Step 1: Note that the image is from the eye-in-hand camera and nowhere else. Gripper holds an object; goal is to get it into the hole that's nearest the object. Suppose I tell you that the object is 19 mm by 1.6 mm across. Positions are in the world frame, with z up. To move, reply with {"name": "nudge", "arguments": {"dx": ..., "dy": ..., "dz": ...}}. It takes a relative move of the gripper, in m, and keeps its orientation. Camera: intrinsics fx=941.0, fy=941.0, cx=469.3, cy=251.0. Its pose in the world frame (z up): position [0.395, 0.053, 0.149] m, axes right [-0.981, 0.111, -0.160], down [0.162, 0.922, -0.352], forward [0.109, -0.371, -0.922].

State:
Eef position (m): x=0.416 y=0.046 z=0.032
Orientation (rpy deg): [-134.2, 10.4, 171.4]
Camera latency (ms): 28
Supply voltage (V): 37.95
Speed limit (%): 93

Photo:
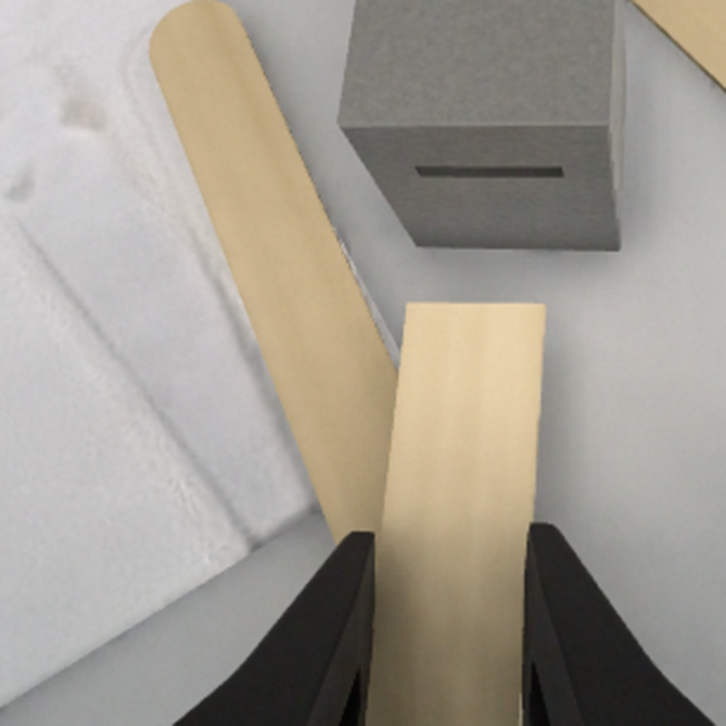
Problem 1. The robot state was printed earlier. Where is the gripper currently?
x=0.416 y=0.046 z=0.032
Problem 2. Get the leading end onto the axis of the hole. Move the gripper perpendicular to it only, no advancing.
{"name": "nudge", "arguments": {"dx": -0.001, "dy": 0.000, "dz": 0.002}}
